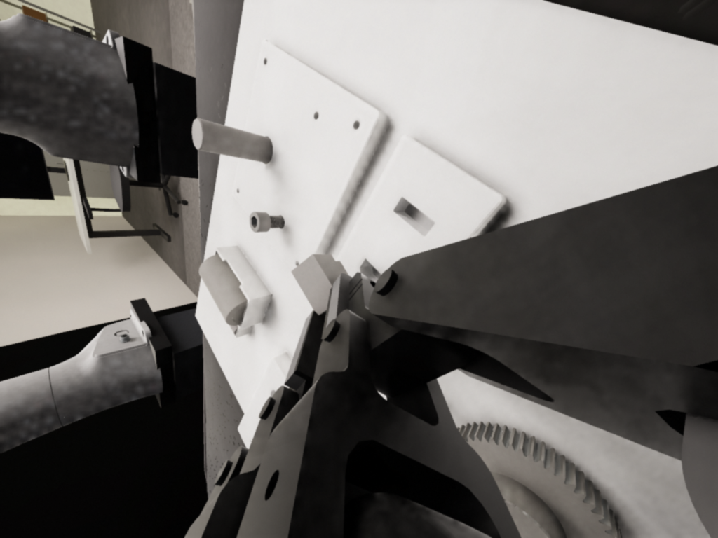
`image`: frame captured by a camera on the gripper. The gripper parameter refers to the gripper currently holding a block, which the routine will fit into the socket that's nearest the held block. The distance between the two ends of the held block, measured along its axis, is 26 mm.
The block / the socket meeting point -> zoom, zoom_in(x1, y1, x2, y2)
zoom_in(250, 190, 420, 360)
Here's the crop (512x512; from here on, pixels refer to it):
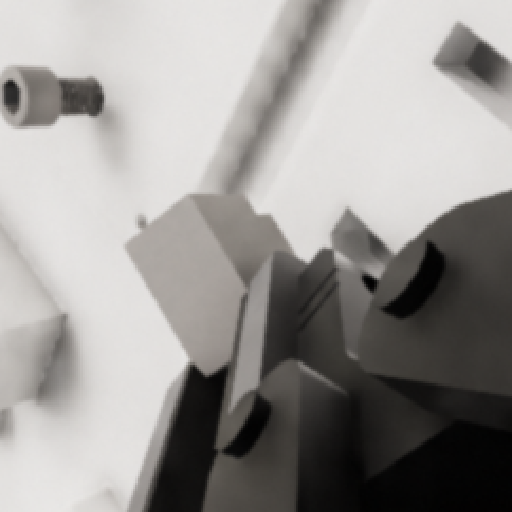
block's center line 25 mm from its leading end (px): (198, 286)
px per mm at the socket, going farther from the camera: 4.6
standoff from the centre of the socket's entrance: 0.0145 m
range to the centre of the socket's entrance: 12.6 cm
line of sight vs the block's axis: 25°

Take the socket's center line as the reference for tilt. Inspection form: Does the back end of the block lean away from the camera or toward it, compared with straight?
The back end leans 20° toward the camera.

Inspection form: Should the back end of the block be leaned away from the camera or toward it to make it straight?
The back end should be leaned 20° away from the camera.
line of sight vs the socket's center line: 38°
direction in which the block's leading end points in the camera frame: [0.35, -0.05, 0.94]
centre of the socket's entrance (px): (368, 264)

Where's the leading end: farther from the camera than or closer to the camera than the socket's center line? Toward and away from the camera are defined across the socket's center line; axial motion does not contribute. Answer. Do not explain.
farther

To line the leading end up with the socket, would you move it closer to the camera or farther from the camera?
closer
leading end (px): (277, 269)
